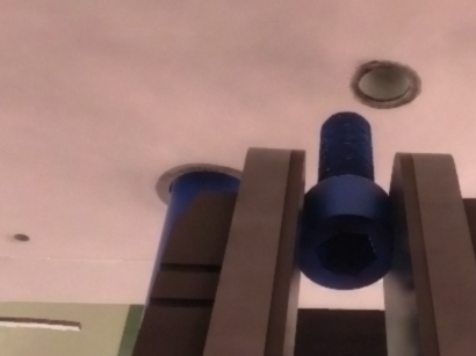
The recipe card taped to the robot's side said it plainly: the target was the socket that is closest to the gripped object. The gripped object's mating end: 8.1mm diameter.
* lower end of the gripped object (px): (345, 131)
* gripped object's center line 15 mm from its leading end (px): (346, 188)
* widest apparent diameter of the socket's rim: 51 px
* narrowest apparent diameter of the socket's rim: 34 px
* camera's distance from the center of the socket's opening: 10.9 cm
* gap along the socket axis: 10.1 mm
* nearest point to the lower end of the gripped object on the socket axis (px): (385, 132)
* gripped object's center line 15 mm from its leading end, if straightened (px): (343, 213)
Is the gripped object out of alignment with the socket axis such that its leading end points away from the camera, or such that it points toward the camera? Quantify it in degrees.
20° away
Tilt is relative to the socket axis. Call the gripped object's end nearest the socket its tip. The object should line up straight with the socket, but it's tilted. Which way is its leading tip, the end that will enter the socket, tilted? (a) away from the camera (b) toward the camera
a
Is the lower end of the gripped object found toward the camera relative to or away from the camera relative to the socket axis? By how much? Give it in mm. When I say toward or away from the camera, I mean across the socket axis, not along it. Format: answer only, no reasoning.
0.3 mm toward
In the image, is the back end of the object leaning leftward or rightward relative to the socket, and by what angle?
Rightward, 2°
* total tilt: 20°
